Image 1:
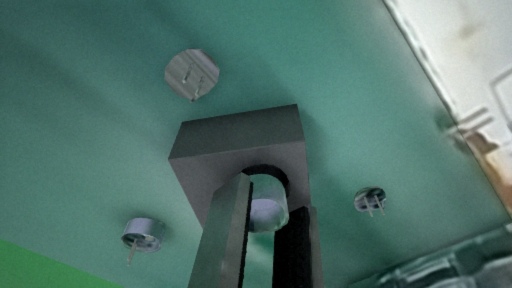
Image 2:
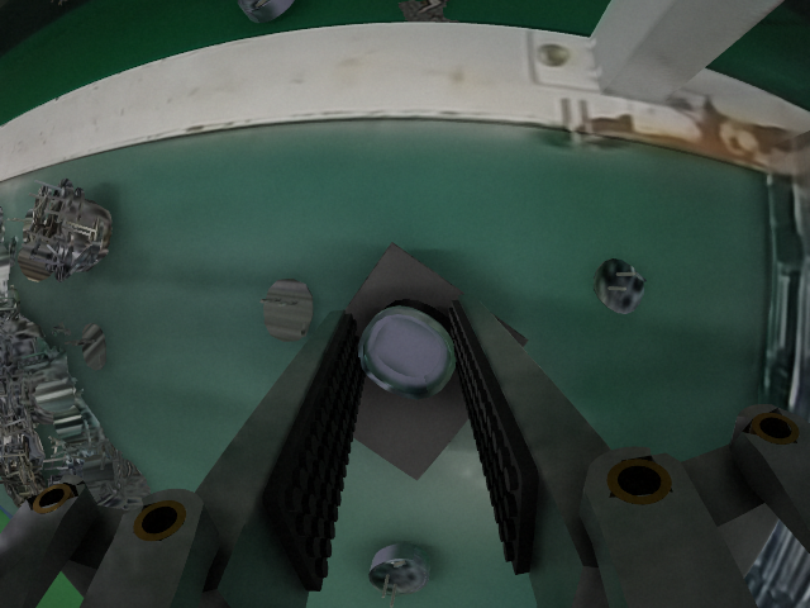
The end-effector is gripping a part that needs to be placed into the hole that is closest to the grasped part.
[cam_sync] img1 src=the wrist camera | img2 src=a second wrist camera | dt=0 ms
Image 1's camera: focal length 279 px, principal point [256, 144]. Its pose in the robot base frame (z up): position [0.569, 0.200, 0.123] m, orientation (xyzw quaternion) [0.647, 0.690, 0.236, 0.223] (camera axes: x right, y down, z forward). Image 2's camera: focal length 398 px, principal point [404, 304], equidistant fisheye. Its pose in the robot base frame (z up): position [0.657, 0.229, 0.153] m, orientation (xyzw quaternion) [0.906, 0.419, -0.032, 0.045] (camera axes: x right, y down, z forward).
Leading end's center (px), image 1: [260, 192]
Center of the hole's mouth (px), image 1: [263, 187]
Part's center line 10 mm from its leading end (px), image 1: [261, 210]
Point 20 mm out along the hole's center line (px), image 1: [264, 222]
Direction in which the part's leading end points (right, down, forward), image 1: [-0.04, -0.66, 0.75]
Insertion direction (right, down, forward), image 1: [0.00, -0.61, 0.79]
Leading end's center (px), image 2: [408, 346]
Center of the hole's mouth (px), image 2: [414, 343]
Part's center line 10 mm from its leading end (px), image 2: [407, 353]
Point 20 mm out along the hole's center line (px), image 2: [408, 354]
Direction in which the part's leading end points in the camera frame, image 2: [0.02, -0.07, 1.00]
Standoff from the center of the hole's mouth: 4.1 mm
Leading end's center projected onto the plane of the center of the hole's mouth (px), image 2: [409, 344]
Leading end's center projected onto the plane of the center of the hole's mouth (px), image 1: [260, 186]

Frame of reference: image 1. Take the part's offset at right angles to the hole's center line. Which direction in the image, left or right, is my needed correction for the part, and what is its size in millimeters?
Right, 1.5 mm

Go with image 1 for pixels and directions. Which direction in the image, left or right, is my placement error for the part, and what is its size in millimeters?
Left, 1.5 mm

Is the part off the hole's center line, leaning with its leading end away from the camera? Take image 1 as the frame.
No

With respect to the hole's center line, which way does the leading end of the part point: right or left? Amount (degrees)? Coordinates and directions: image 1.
2° left

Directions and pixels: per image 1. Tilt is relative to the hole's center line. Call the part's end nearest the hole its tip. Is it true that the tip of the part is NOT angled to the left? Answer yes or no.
no

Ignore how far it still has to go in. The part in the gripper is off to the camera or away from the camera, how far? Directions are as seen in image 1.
To the camera, 0.8 mm.

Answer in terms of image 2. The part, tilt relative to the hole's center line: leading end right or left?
Left

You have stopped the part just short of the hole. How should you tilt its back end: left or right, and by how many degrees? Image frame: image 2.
Left, 4°
